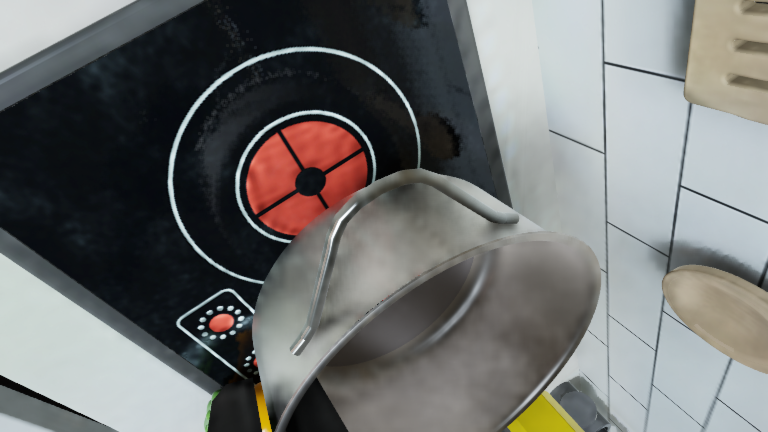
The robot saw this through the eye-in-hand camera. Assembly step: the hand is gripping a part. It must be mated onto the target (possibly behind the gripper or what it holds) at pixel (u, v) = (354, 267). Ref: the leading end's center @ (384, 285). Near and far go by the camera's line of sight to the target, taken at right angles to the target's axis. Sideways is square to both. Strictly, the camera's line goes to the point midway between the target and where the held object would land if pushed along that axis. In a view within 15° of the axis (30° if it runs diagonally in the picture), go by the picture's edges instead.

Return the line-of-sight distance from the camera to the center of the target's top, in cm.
21.7 cm
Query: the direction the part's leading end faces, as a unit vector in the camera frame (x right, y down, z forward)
[-0.46, -0.52, 0.72]
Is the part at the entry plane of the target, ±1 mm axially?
no
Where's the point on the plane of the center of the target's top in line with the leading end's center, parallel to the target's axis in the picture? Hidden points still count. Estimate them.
(347, 235)
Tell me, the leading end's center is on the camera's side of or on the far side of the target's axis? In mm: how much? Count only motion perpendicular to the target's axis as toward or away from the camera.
camera's side, 19.9 mm
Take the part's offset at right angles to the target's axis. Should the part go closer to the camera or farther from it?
Farther
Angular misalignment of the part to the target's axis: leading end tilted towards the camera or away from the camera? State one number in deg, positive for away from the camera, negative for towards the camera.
-4
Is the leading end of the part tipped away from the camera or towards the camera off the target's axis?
towards
